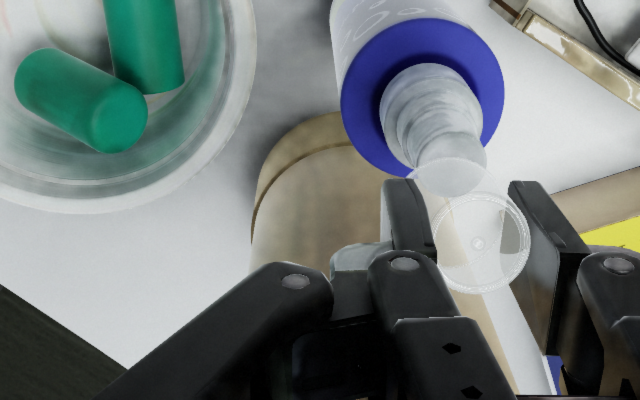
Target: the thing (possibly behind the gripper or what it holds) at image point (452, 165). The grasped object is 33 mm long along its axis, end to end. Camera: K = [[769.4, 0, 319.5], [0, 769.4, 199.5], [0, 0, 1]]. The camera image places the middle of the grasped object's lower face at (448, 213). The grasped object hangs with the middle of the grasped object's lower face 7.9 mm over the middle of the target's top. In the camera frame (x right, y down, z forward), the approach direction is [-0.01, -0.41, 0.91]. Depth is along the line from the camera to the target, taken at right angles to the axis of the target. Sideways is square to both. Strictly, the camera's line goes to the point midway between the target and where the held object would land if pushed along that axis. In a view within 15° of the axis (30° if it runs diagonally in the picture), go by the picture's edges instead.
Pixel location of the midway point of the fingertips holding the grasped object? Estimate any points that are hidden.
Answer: (458, 219)
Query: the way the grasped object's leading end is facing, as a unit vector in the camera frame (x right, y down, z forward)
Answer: [-0.01, -0.16, 0.99]
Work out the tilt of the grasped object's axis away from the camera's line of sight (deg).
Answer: 14°
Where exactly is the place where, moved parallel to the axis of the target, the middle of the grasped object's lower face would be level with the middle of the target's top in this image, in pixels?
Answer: (443, 200)
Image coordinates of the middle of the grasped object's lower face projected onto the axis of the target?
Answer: (457, 178)
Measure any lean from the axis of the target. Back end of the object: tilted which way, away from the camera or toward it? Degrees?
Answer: Toward the camera, 14°
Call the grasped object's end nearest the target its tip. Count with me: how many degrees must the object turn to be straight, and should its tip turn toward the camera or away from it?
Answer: 14 degrees, toward the camera.
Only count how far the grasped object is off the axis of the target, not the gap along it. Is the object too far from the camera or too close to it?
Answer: Too far from the camera, by 7.8 mm.
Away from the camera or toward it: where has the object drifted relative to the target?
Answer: Away from it
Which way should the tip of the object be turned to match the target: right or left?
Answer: Right
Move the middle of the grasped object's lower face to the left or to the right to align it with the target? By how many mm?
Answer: Right, 5.1 mm
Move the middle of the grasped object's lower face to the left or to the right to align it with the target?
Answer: Right
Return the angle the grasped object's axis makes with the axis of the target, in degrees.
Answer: 15°
